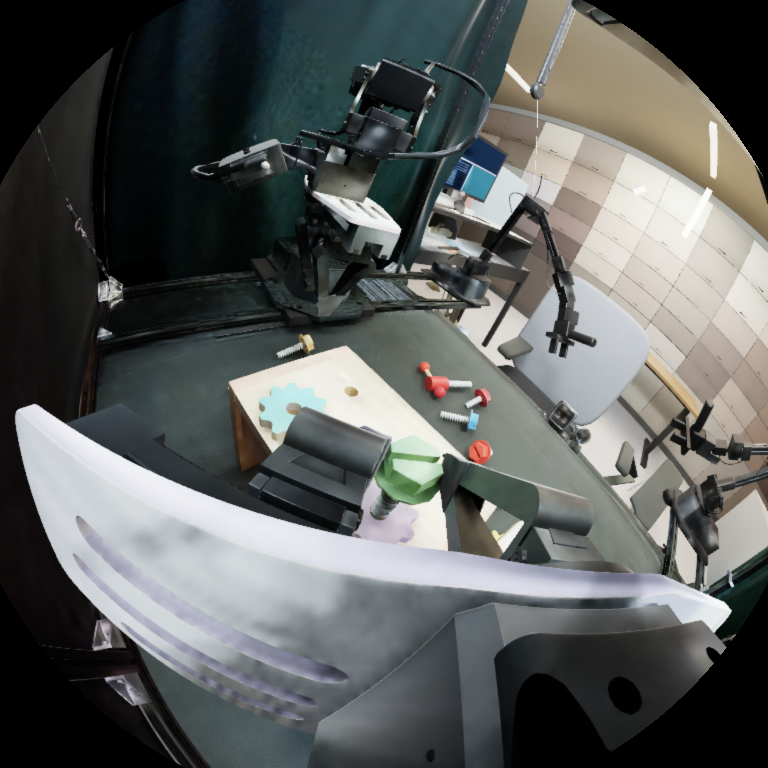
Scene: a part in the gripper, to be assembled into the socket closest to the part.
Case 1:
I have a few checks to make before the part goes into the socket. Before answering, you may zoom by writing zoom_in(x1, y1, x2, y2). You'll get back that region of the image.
zoom_in(330, 450, 430, 550)
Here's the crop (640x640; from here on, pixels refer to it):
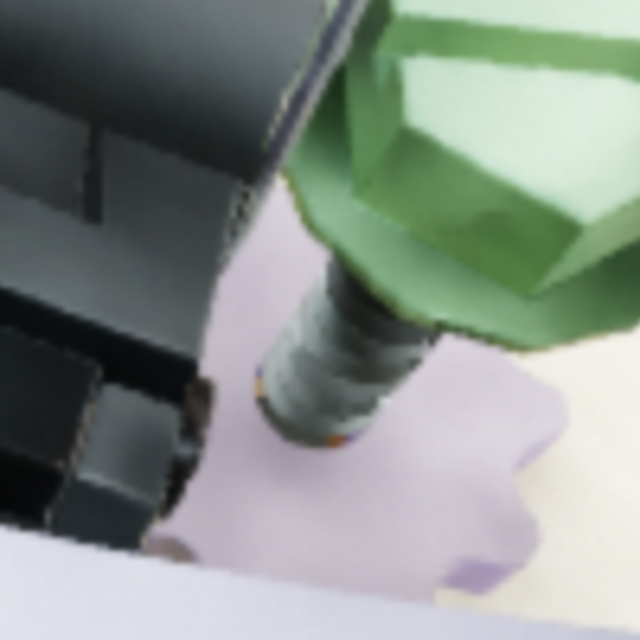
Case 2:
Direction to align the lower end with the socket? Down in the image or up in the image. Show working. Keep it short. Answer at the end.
Lower end at (313, 385), socket at (315, 392)
Gap along the axis ≈ 5.8 mm
Pushed straight in, it lands at (295, 408)
Its miss has a component of 18.9 px down in the image
Scale that way ≈ 9.31 px/mm
Offset = 18.9 / 9.31 = 2.0 mm
So: Up
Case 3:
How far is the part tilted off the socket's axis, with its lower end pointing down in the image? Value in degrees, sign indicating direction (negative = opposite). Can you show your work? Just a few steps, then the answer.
Lower end at (313, 385)
50 mm back along its center line: (510, 109)
If it were straight, that would be at (512, 118)
The difference has a component of 8.4 px up in the image
At about 11.51 px/mm, that's 8.4 / 11.51 = 0.7 mm
Its upper end leans asin(0.7 / 50) = 1° that way, so its lower end points down in the image
So: 1
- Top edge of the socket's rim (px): (316, 337)
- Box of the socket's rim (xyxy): [255, 336, 374, 449]
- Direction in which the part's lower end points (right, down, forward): [-0.30, 0.72, 0.62]
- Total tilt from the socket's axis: 1°
